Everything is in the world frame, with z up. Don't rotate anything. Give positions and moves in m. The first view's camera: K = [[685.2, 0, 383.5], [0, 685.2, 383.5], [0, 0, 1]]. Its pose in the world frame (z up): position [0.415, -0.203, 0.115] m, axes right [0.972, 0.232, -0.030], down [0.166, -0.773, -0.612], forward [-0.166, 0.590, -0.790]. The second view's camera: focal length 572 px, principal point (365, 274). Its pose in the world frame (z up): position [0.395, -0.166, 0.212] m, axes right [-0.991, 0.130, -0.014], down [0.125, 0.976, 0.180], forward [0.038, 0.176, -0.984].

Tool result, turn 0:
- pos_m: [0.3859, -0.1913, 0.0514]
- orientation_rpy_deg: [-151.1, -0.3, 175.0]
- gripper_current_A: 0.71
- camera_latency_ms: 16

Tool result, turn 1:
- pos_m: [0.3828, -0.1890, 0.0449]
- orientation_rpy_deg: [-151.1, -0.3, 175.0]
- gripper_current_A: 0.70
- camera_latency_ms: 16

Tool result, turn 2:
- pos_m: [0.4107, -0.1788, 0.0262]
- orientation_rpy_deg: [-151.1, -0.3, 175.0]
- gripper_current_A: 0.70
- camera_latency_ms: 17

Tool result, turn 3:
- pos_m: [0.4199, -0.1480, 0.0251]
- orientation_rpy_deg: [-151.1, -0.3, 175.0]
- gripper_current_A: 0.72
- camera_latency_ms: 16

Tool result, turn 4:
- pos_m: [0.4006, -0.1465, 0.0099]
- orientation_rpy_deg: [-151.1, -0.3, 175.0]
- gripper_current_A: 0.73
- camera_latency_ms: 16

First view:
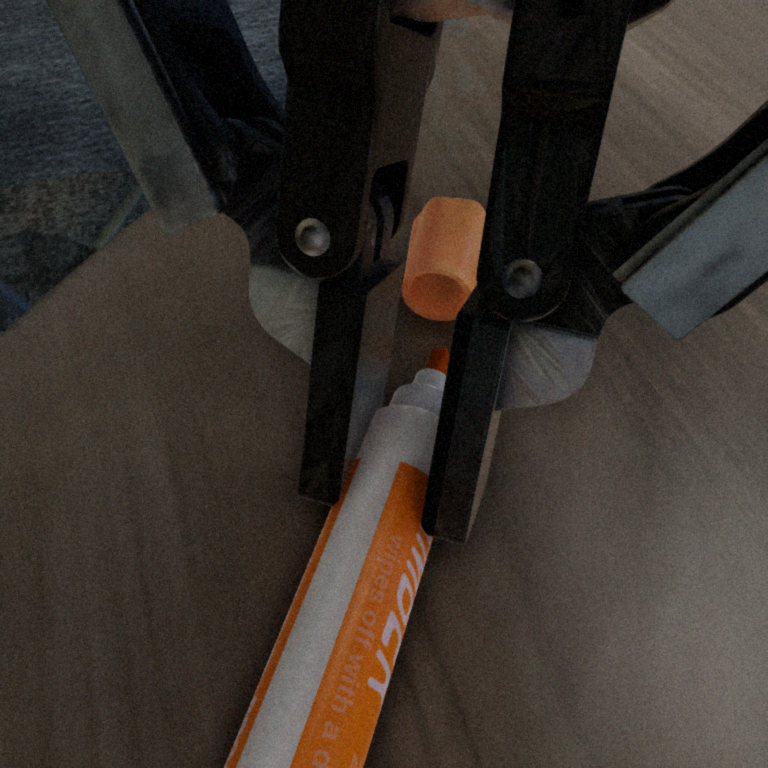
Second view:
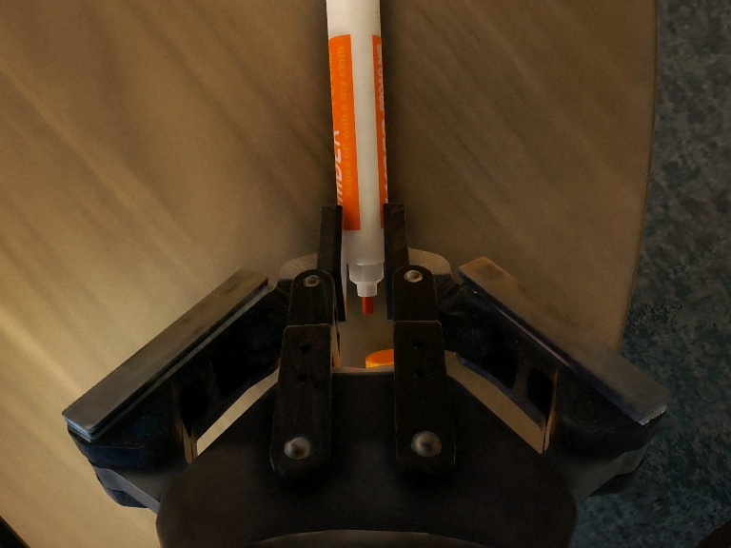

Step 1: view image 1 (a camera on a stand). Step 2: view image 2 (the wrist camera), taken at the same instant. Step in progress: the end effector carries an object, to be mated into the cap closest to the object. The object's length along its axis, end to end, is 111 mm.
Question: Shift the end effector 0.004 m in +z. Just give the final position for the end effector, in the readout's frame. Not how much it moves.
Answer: [0.4006, -0.1465, 0.0139]
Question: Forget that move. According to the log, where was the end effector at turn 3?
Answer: [0.4199, -0.1480, 0.0251]
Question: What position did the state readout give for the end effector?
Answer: [0.4006, -0.1465, 0.0099]
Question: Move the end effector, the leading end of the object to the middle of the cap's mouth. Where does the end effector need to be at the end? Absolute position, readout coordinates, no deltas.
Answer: [0.3961, -0.1290, 0.0078]
